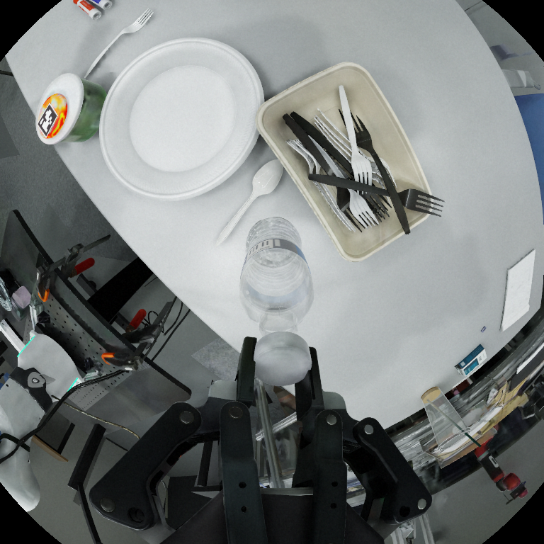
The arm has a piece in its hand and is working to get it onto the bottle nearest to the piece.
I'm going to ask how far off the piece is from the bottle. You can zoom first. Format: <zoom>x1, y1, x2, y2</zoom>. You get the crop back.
<zoom>220, 270, 350, 400</zoom>
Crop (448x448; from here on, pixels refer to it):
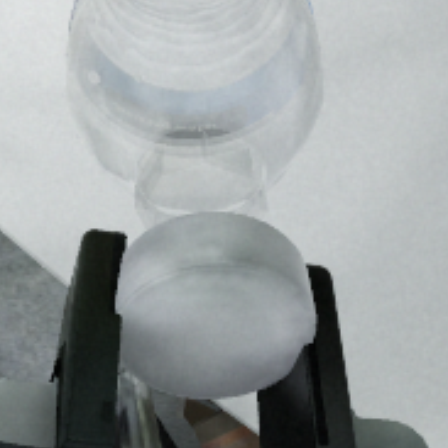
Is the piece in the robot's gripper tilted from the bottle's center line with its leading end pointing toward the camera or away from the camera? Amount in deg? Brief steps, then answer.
If it were straight, the piece would be seen about 44° from end-on
It's seen about 43° from end-on
Its rear end leans 44 - 43 = 1° toward the camera, so its leading end points away from the camera
Answer: Away, 1°
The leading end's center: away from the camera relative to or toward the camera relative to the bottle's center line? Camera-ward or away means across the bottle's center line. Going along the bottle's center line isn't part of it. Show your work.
Leading end at [210, 282], bottle at [203, 210]
Gap along the axis ≈ 25.7 mm
Pushed straight on, it lands at [204, 183]
Its miss has a component of 26.7 px toward the camera
Scale that way ≈ 4.32 px/mm
Offset = 26.7 / 4.32 = 6.2 mm
Answer: Toward
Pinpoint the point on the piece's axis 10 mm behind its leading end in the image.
[213, 329]
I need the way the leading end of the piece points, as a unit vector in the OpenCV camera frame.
[-0.01, -0.40, 0.91]
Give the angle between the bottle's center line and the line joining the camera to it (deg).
39°
